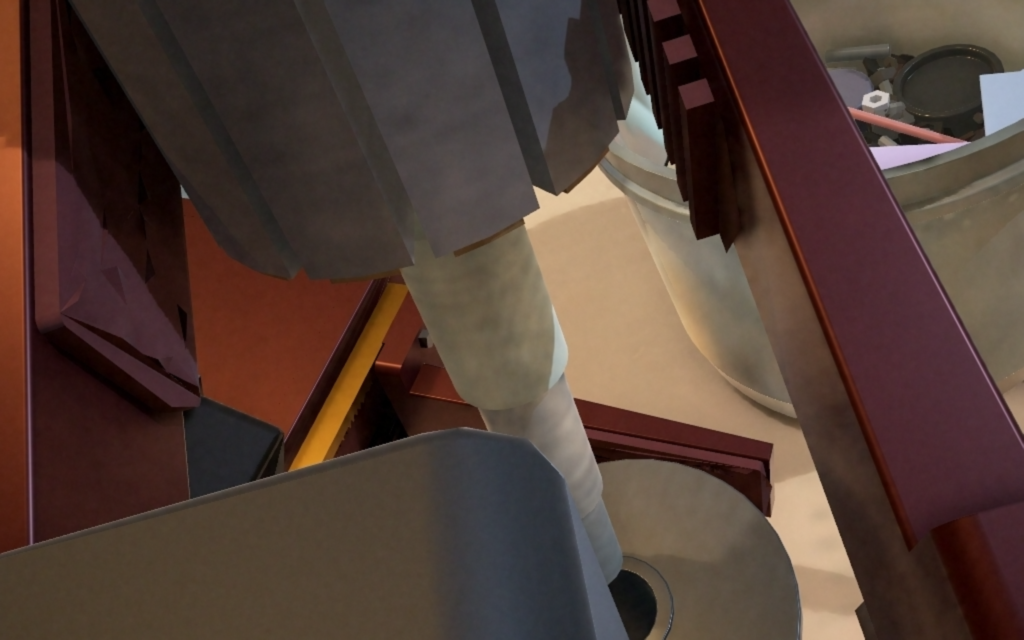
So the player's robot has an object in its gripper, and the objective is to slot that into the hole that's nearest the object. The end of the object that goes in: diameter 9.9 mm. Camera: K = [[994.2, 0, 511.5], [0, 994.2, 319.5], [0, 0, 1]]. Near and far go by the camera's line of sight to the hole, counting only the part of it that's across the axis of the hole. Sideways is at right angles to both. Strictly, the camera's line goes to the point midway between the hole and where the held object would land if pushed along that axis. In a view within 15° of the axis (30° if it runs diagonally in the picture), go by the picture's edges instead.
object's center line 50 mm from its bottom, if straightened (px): [471, 368]
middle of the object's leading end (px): [592, 565]

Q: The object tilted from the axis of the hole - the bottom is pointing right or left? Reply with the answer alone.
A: left

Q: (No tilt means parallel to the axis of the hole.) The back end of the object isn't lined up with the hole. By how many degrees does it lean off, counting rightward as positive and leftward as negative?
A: +5.7°
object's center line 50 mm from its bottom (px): [498, 336]

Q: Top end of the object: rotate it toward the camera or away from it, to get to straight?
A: Toward

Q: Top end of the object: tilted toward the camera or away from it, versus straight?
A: Away
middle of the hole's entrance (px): [611, 611]
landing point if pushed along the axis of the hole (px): [597, 573]

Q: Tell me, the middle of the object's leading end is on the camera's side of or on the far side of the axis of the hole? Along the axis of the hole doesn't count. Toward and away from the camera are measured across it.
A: far side
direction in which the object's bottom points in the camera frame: [0.28, 0.72, 0.64]
